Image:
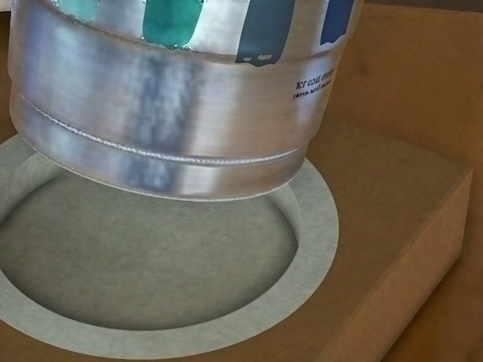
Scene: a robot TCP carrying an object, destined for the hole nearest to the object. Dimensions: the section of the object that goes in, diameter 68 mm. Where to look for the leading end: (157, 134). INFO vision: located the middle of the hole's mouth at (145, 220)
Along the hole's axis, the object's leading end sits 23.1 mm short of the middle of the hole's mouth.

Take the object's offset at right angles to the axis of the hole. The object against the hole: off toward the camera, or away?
away

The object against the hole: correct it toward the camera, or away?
toward the camera

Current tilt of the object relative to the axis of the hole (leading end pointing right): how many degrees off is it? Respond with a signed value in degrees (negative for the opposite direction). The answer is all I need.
-10

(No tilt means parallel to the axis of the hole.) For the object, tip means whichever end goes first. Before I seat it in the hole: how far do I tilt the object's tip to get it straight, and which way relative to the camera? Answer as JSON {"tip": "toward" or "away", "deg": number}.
{"tip": "away", "deg": 15}

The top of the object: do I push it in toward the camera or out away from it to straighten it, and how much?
In toward the camera, 15 degrees

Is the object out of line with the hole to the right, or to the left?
right

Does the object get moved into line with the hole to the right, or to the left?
left

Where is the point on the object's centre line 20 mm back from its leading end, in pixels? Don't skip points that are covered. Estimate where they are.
(173, 51)

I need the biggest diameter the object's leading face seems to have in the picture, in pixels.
298

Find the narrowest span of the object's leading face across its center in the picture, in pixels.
118

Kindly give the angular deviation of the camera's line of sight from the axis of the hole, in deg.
49

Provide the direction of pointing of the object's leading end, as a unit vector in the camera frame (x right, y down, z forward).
[-0.21, 0.88, 0.43]

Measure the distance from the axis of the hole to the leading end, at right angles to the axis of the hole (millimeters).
3.7
